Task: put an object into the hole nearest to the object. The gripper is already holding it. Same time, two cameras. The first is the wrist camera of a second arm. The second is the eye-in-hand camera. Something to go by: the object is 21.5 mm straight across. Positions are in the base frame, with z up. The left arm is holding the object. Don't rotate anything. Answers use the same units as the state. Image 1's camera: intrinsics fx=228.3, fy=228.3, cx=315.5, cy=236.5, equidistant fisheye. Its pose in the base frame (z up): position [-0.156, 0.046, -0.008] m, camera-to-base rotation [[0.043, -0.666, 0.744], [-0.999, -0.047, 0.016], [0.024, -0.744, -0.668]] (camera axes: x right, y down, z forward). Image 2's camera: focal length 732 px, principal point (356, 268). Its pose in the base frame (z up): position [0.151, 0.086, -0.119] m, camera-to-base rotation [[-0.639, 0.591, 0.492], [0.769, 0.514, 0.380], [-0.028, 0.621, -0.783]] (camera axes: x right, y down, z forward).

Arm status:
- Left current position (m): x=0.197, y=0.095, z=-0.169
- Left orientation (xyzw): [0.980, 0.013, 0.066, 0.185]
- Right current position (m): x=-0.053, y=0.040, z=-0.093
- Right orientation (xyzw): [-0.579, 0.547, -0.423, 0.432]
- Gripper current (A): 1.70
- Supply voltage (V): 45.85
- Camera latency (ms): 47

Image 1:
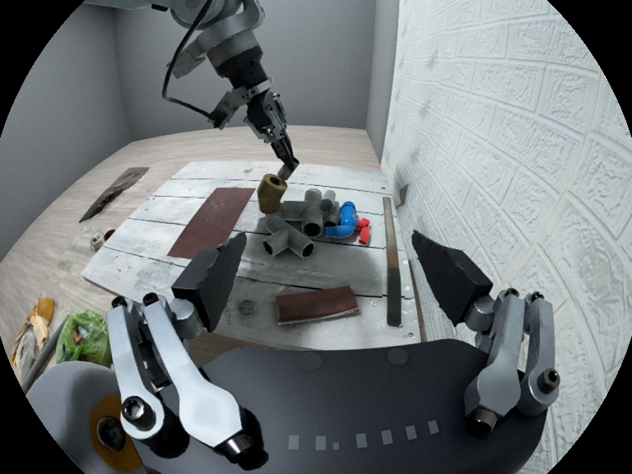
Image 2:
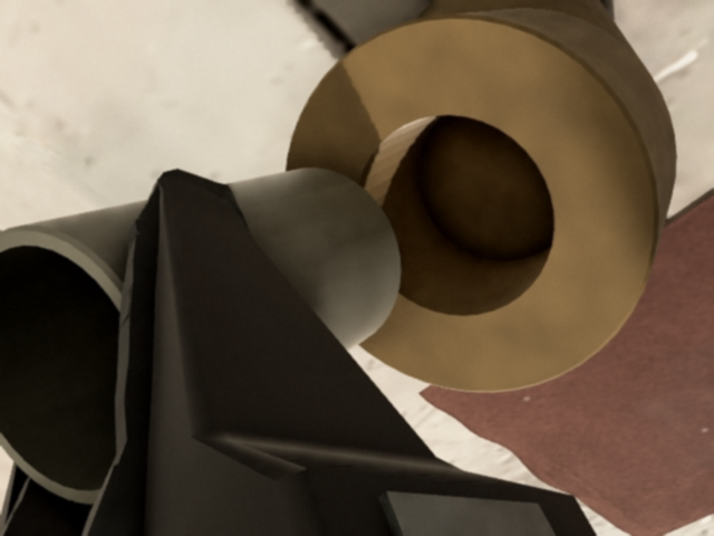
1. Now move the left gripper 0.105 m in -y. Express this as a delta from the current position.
x=0.000, y=-0.105, z=0.000
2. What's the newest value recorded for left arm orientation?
[0.980, 0.013, 0.066, 0.185]
